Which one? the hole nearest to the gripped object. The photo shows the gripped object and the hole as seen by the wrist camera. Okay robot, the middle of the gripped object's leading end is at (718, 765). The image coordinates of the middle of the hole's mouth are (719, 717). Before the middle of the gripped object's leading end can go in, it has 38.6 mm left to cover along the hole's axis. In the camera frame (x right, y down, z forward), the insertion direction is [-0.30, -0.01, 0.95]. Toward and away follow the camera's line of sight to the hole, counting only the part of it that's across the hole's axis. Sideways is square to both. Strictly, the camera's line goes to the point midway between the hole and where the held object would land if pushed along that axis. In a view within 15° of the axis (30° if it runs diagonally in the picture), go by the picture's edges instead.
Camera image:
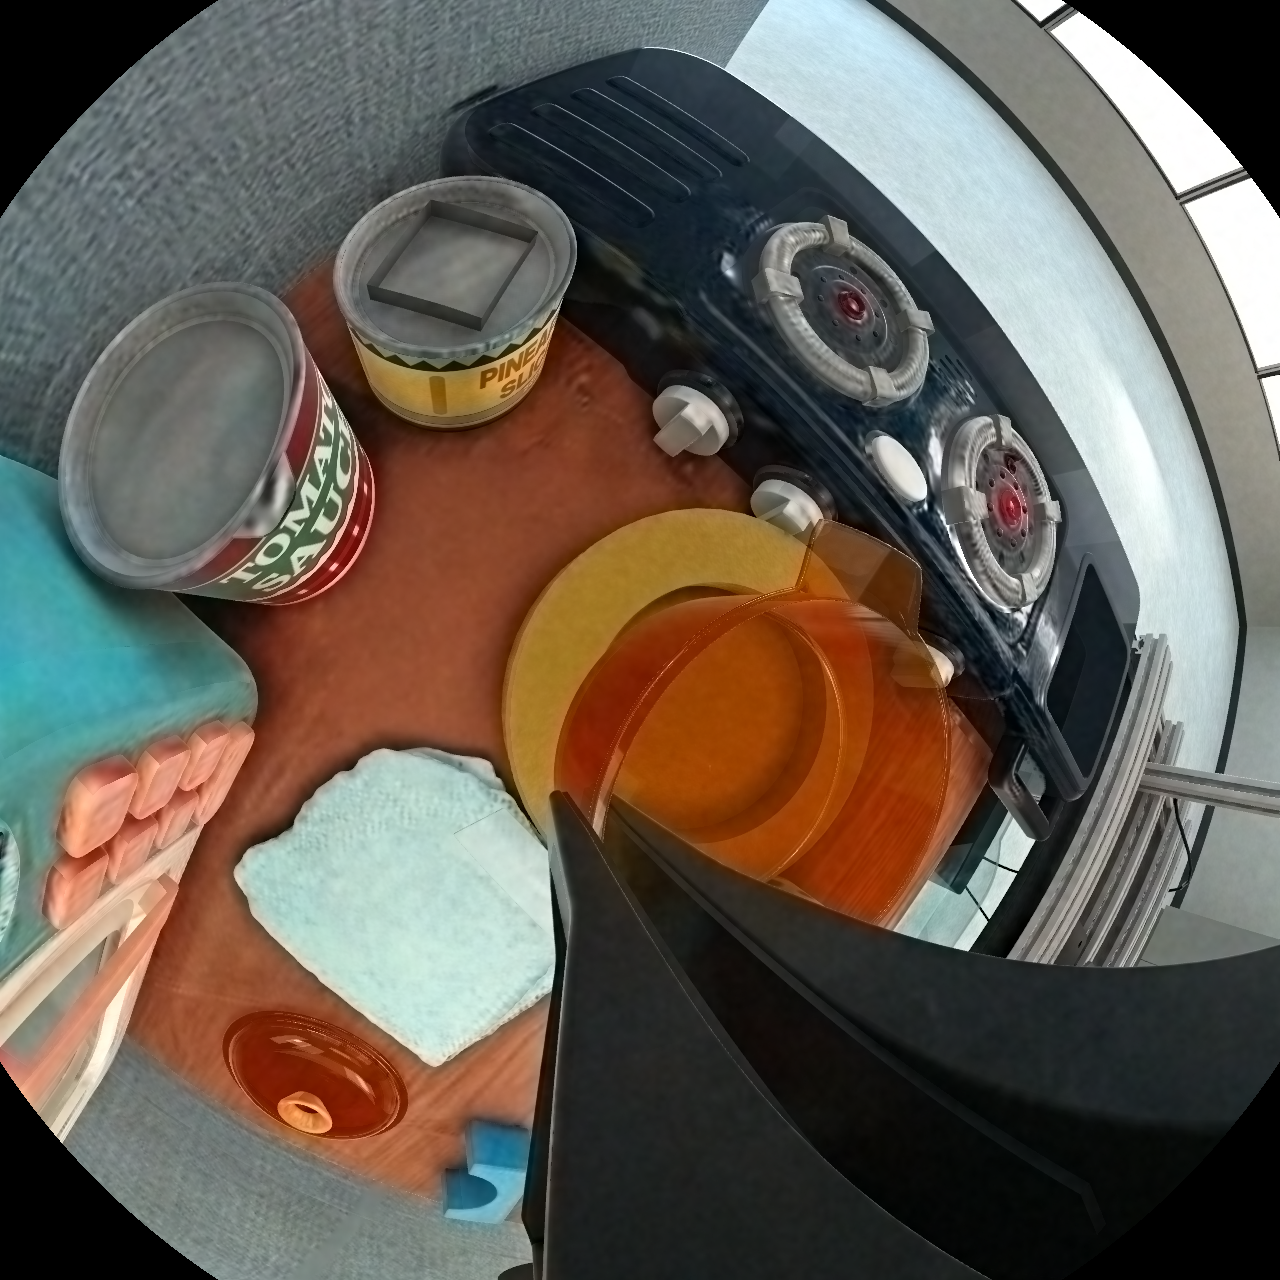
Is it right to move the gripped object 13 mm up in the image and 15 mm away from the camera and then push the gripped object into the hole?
No. Swing the gripped object's rear end 2° up in the image and 5° toward the camera, pivoting on its leading end. Then make that move, and guide it straight in.
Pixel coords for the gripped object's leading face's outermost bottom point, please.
(649, 906)
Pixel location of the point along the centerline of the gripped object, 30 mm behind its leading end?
(790, 806)
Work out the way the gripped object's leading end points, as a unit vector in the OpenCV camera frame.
[-0.35, -0.08, 0.93]
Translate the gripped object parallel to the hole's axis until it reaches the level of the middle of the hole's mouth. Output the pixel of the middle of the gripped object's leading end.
(664, 736)
